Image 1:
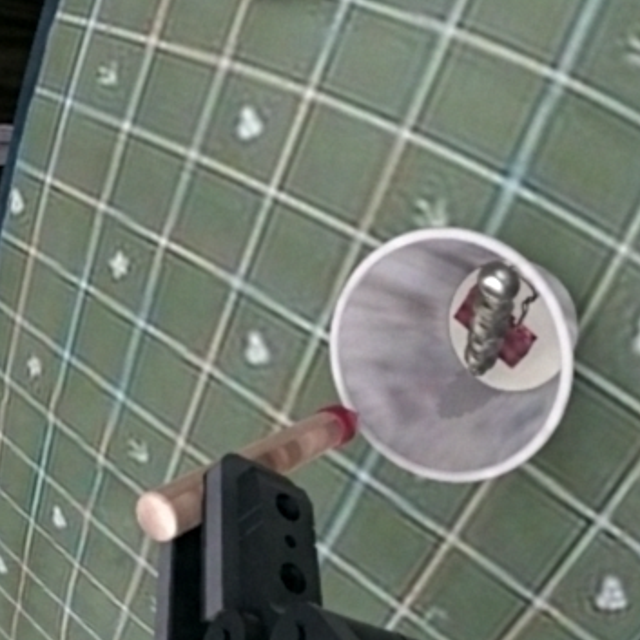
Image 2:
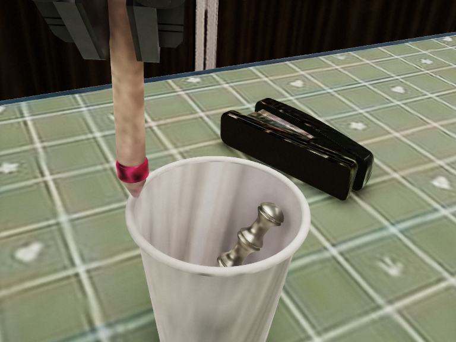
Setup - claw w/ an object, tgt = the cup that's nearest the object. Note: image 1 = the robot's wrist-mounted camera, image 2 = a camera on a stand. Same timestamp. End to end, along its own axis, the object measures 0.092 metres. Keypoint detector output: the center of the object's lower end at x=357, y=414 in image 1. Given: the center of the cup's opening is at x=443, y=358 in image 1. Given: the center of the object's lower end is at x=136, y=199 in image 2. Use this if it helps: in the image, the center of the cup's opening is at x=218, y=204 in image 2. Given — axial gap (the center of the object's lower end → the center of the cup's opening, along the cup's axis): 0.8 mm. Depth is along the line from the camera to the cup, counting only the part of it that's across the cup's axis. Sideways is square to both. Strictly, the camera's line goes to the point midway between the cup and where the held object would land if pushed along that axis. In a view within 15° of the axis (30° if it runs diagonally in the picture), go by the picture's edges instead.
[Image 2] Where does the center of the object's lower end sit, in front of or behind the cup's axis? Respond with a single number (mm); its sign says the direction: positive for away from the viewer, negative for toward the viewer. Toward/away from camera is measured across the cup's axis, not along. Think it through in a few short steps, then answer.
Image 2: leading end at x=136, y=199, cup at x=218, y=204
Image 1: leading end at x=357, y=414, cup at x=443, y=358
Let g be the gap along the axis, d the offset away from image 2's camera, and s the offset to the right in image 2
s ≈ -32.7 mm
In image 2 it looks 0.5 mm out along the axis: 0.79 g + 0.61 d + 0.07 s = 0.5
In image 1 it looks 3.9 mm across the axis (down is positive): -0.98 d - 0.22 s = 3.9
Solving: g = 0.9 mm, d = 3.4 mm
=> 3.4

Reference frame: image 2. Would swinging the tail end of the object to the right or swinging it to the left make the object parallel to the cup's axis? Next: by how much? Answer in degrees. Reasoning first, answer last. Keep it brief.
Leading end at x=136, y=199
50 mm back along its center line: x=129, y=81
If it were straight, that would be at x=126, y=82
The difference has a component of 2.2 px to the right
At about 3.0 px/mm, that's 2.2 / 3.0 = 0.7 mm
Its tail end leans asin(0.7 / 50) = 1° that way, so its leading end points to the left
=> 1 degree left
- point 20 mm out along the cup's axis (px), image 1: x=417, y=371
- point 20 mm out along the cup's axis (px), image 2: x=220, y=162
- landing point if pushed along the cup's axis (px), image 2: x=136, y=200
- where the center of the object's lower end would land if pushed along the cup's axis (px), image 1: x=358, y=413

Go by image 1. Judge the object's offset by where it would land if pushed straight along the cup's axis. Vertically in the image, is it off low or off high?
Low

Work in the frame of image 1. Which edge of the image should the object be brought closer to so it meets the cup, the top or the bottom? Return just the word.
top

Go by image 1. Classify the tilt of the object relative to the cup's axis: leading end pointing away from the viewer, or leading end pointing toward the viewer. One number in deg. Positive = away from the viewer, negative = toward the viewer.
1
